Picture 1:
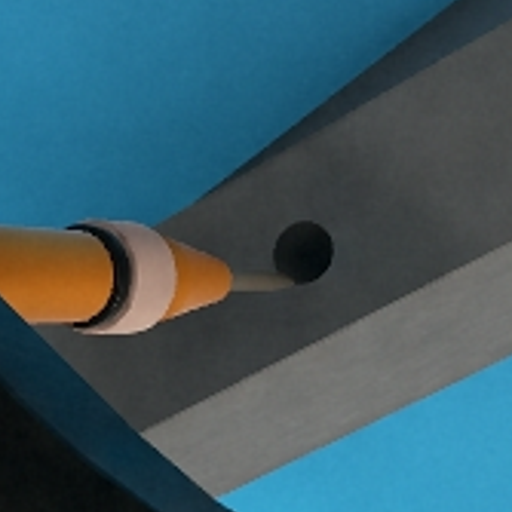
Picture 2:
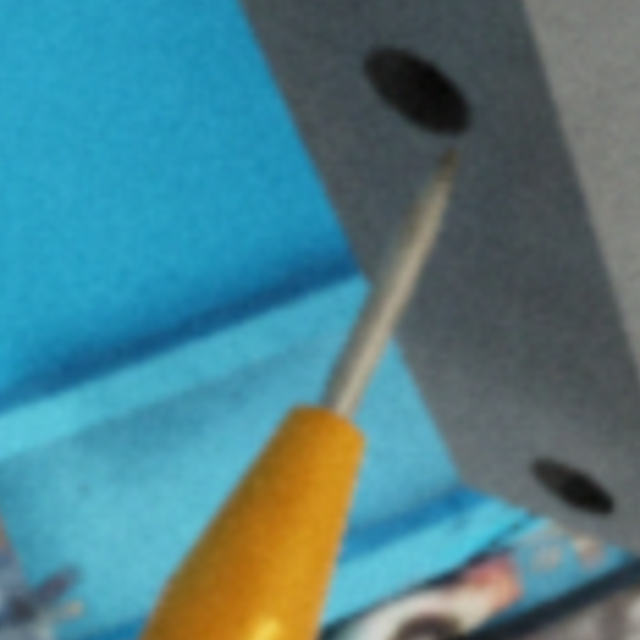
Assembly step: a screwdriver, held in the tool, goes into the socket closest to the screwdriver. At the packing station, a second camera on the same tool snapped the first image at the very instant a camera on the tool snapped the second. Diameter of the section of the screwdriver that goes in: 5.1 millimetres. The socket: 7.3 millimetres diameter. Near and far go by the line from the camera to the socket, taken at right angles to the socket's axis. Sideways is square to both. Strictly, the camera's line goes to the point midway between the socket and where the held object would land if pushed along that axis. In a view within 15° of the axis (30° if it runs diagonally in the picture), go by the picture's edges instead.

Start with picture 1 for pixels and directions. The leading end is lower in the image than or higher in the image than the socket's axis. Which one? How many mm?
3.5 mm lower

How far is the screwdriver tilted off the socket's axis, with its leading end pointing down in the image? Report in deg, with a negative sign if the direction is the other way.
-10

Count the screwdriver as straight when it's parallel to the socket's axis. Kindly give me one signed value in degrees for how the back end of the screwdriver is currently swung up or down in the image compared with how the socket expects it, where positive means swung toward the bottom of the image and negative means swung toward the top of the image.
+10°
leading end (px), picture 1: (291, 281)
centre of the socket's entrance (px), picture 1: (303, 252)
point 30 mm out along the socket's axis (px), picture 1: (180, 191)
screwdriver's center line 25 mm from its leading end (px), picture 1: (179, 278)
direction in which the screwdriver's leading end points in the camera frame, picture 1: [0.58, 0.05, 0.82]
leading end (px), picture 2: (453, 150)
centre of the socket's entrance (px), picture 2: (417, 91)
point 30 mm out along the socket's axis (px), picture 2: (112, 495)
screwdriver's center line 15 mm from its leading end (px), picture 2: (351, 374)
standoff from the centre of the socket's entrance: 1.8 mm
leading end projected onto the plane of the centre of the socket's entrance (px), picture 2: (469, 128)
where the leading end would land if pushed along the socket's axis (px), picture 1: (297, 284)
